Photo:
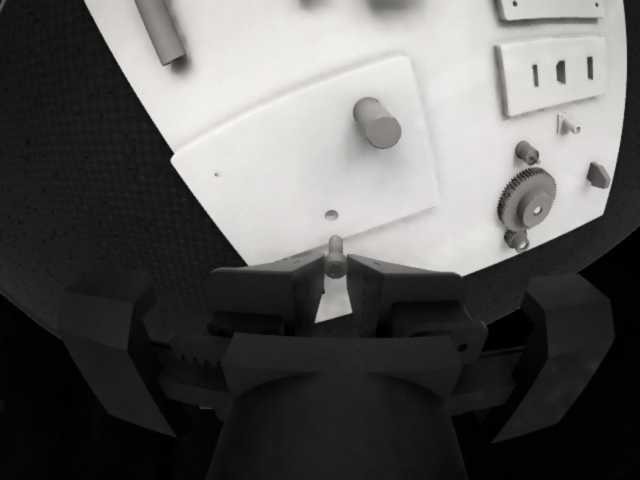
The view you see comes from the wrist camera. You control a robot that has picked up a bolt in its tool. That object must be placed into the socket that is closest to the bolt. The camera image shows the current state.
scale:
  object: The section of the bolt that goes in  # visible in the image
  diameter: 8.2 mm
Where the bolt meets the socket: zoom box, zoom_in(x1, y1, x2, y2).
zoom_in(280, 180, 390, 290)
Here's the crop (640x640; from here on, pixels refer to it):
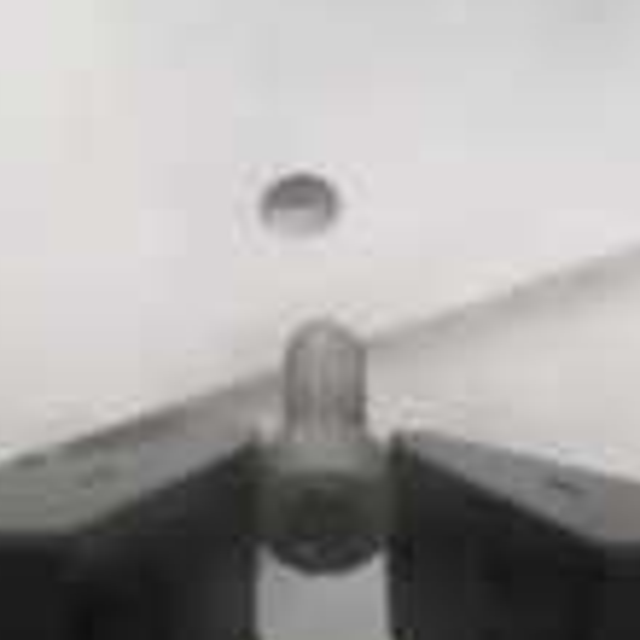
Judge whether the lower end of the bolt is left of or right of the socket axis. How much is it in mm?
0.2 mm right
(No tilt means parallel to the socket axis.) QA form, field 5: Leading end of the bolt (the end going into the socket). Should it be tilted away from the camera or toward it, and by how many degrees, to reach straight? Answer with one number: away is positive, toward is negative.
-8°
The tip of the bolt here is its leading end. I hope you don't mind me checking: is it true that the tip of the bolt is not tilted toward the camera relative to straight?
Yes
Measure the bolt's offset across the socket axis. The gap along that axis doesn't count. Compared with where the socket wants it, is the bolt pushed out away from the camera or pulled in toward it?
Pushed out
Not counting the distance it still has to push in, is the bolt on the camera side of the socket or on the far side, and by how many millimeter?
On the far side, 1.9 mm.
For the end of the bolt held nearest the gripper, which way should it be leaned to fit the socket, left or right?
right
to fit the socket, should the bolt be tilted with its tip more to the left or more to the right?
left
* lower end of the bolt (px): x=325, y=352
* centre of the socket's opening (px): x=299, y=208
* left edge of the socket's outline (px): x=260, y=214
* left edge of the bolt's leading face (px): x=285, y=357
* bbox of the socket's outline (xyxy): [260, 176, 338, 239]
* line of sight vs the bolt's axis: 33 deg
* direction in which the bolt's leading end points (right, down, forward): [0.05, -0.55, 0.84]
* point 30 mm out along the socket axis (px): x=328, y=382
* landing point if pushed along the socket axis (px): x=303, y=220
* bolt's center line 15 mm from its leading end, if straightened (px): x=341, y=453
